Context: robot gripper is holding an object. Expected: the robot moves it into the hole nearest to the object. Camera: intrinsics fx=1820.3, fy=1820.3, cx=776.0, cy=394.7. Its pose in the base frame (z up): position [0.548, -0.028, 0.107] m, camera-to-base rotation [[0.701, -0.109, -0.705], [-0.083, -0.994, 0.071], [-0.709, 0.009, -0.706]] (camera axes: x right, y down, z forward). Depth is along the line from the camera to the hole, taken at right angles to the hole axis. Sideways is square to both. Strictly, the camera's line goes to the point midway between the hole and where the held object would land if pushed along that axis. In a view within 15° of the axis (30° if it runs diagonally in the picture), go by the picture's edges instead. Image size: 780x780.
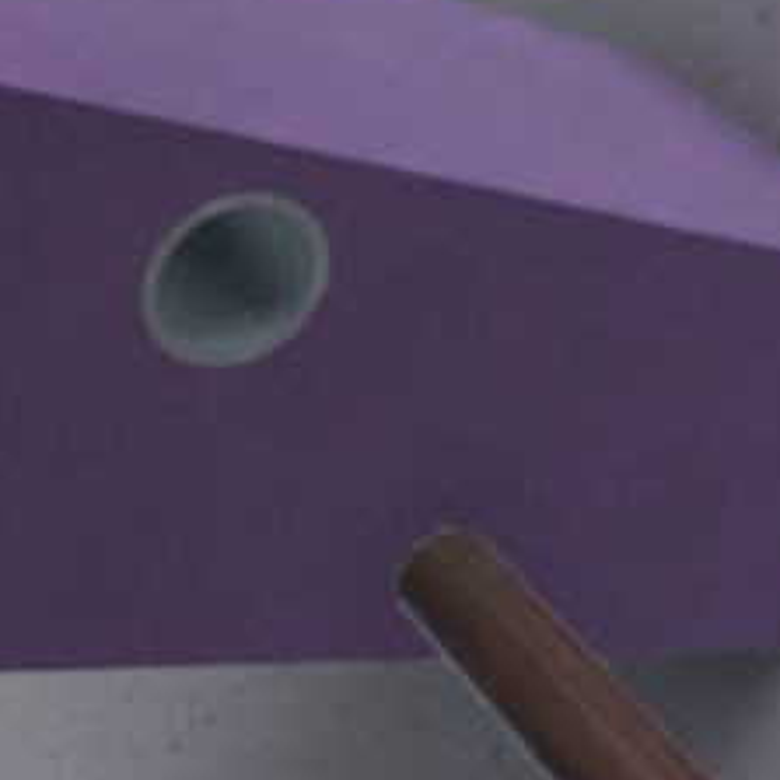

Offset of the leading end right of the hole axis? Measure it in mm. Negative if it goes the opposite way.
-2.1
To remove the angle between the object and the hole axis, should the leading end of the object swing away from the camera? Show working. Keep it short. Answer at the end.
Leading end at x=429, y=557
10 mm back along its center line: x=565, y=708
If it were straight, that would be at x=546, y=689
The difference has a component of 32.8 px away from the camera
At about 13.56 px/mm, that's 32.8 / 13.56 = 2.4 mm
Its tail end leans asin(2.4 / 10) = 14° that way, so its leading end points towards the camera
Answer: yes
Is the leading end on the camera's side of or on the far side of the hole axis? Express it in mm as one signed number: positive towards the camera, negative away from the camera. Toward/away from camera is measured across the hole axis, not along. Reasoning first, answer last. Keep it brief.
Leading end at x=429, y=557, hole at x=238, y=281
Gap along the axis ≈ 21.4 mm
Pushed straight in, it lands at x=230, y=331
Its miss has a component of 33.9 px away from the camera
Scale that way ≈ 15.18 px/mm
Offset = 33.9 / 15.18 = 2.2 mm
Answer: -2.2
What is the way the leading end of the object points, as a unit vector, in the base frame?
[-0.68, 0.71, 0.18]
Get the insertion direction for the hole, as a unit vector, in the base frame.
[-0.80, 0.60, 0.00]
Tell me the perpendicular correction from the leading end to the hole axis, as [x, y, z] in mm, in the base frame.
[1.8, 2.4, 0.3]
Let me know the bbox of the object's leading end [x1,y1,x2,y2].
[386, 517, 472, 596]
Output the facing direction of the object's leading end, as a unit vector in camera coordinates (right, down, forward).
[-0.67, -0.63, 0.40]
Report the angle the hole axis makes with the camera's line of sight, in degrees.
38
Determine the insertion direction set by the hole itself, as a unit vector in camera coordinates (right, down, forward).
[-0.61, -0.51, 0.61]
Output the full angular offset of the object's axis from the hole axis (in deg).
14
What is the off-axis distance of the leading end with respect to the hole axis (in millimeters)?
3.0
